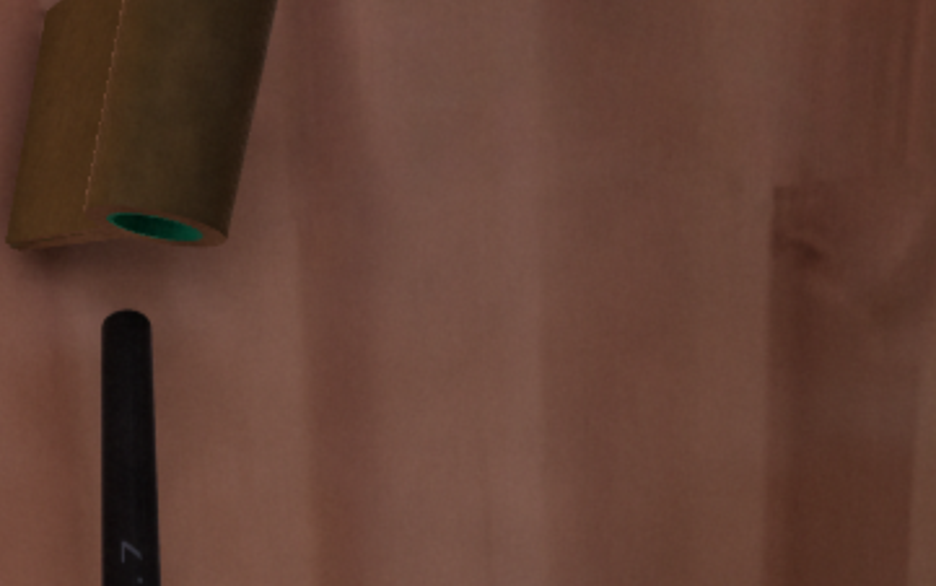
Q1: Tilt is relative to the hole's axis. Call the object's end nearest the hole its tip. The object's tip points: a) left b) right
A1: a
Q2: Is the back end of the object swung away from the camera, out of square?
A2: No
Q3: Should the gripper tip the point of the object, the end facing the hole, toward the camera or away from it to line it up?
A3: Toward the camera
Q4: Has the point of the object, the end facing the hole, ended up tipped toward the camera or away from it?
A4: Away from it
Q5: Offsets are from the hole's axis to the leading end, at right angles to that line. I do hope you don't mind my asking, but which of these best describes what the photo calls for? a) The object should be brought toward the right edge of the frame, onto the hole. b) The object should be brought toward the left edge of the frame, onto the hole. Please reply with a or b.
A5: a
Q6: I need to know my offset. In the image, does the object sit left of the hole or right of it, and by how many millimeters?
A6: Left of it, 1.6 mm
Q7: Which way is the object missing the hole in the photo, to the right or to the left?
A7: It's missing it to the left.
